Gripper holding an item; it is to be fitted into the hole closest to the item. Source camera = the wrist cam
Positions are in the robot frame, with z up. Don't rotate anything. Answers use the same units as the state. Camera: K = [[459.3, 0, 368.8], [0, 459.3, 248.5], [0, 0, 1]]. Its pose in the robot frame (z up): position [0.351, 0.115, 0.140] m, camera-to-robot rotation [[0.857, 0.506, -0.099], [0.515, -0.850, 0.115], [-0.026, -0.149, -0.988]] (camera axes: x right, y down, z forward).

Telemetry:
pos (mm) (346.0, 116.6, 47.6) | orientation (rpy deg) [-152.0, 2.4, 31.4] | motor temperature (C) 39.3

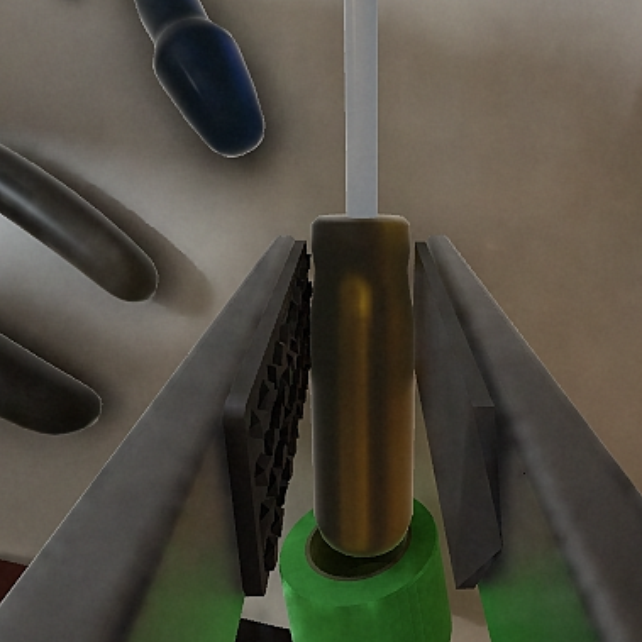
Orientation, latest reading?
[-152.0, 2.4, 31.4]
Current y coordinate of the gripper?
116.6 mm
